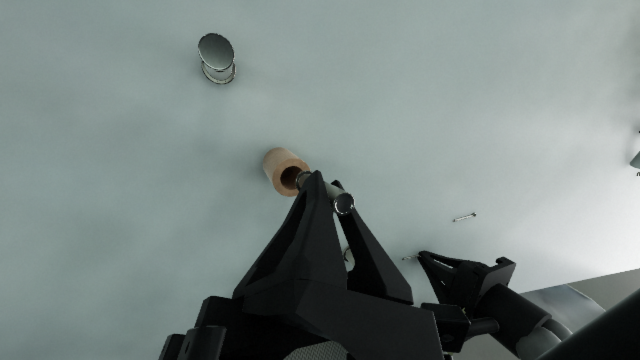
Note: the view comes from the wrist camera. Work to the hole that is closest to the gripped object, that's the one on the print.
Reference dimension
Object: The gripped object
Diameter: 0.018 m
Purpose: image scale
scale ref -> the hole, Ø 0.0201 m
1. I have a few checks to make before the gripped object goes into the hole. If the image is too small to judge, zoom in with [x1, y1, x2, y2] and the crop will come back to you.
[260, 130, 370, 240]
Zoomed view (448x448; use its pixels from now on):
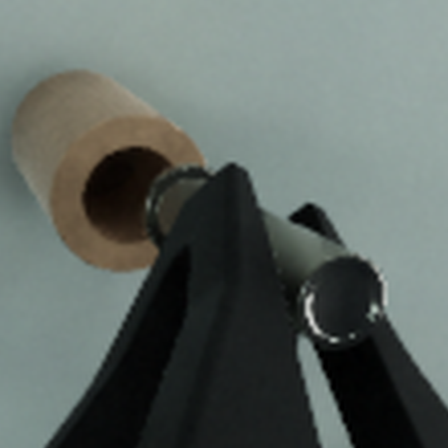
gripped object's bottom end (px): (186, 210)
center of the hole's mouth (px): (132, 195)
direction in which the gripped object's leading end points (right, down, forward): [-0.38, -0.18, 0.91]
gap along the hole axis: 13 mm
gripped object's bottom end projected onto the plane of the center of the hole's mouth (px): (165, 190)

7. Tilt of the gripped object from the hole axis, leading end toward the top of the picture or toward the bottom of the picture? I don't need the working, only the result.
down

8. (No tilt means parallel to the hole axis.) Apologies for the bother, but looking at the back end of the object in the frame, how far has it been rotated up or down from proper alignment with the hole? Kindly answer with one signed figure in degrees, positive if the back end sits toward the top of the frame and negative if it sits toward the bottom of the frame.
+7.1°
